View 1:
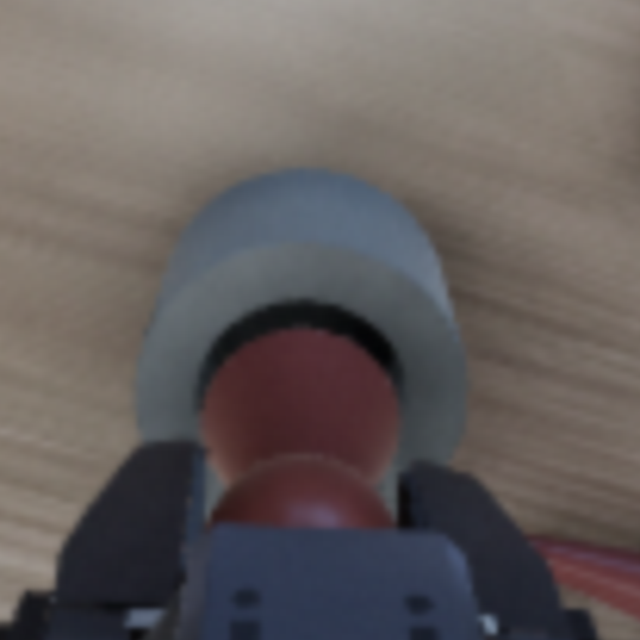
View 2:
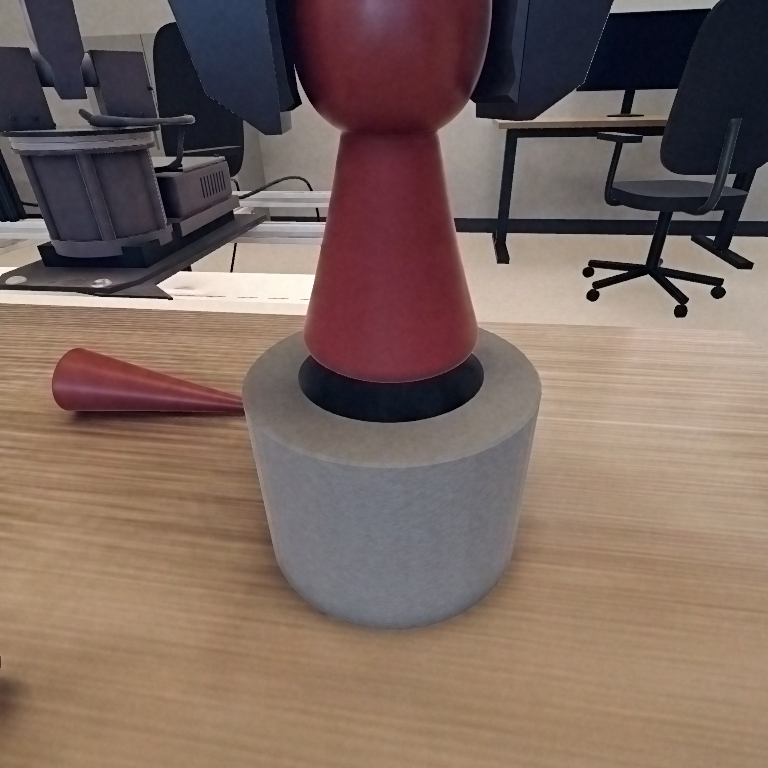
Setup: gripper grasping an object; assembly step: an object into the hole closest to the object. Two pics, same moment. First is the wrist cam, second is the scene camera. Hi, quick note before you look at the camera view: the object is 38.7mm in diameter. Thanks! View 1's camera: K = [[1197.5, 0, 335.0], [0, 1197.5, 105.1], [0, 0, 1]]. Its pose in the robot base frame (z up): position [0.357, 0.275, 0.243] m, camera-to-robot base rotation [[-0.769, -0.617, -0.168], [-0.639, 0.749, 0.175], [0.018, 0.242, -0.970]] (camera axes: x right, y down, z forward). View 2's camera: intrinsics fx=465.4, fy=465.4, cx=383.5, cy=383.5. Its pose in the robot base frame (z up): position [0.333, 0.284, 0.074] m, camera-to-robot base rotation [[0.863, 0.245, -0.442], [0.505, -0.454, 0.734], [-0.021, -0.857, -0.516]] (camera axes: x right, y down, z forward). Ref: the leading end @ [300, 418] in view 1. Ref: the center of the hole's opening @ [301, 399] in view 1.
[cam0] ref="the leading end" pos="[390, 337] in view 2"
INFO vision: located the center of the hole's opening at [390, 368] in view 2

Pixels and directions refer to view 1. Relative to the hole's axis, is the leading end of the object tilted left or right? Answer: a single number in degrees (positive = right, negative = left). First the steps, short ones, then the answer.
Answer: Leading end at [300, 418]
30 mm back along its center line: [299, 492]
If it were straight, that would be at [299, 505]
The difference has a component of 0.1 px left
At about 5.8 px/mm, that's 0.1 / 5.8 = 0.0 mm
Its rear end leans asin(0.0 / 30) = 0° that way
=> 0
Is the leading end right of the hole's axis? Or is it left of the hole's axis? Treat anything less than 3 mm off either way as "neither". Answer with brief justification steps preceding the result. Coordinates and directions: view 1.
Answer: Leading end at [300, 418], hole at [301, 399]
Gap along the axis ≈ 8.1 mm
Pushed straight in, it lands at [301, 398]
Its miss has a component of 0.3 px left
Scale that way ≈ 4.92 px/mm
Offset = 0.3 / 4.92 = 0.1 mm
=> neither
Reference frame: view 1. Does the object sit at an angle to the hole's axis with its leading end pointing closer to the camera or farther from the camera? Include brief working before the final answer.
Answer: If it were straight, the object would be seen about 29° from end-on
It's seen about 24° from end-on
Its rear end leans 29 - 24 = 5° closer to the camera, so its leading end points farther from the camera
=> Farther
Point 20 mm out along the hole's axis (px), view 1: [300, 450]
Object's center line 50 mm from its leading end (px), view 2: [390, 72]
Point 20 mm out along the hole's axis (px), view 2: [389, 287]
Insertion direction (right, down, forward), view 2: [0.02, 0.86, 0.52]
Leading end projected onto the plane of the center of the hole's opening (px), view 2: [390, 369]
